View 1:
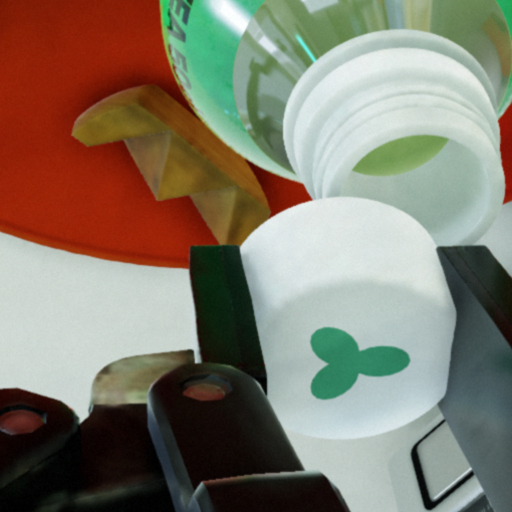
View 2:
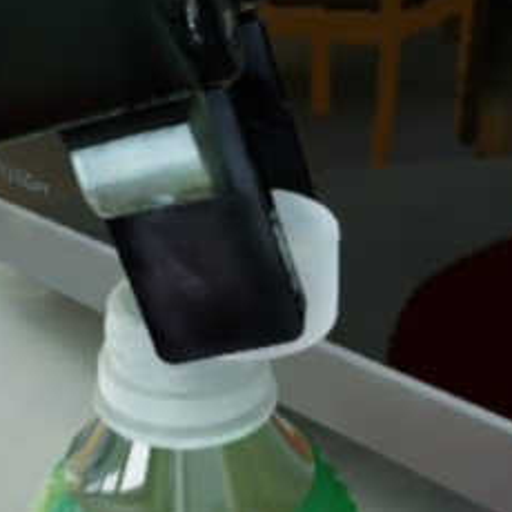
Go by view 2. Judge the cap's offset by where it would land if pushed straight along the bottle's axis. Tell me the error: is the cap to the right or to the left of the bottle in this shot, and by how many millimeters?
To the right, 9 millimeters

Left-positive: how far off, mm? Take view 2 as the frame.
-9 mm

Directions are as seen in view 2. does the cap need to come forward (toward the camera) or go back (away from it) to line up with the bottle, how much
back, 13 mm
